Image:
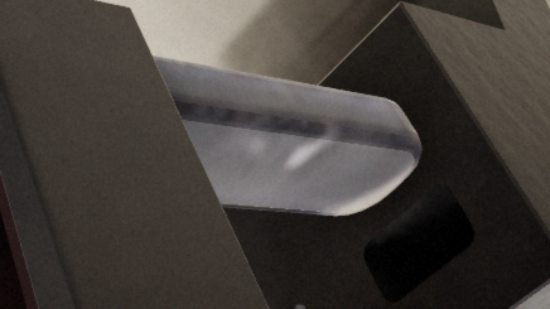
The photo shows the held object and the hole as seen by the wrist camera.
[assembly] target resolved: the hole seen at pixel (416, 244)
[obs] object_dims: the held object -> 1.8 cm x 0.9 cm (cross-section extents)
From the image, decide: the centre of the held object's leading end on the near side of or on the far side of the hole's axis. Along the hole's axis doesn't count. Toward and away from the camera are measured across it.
near side
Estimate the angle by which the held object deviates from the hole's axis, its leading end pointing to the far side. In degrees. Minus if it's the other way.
-1
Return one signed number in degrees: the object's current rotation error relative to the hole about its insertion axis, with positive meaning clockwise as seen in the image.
-2
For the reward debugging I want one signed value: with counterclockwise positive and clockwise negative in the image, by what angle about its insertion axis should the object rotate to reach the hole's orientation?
-2°
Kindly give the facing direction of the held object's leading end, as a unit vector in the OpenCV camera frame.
[0.78, 0.15, 0.60]
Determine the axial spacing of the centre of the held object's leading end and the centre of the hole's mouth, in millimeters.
10.3
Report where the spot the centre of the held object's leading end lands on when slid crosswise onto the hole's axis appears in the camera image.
(372, 241)
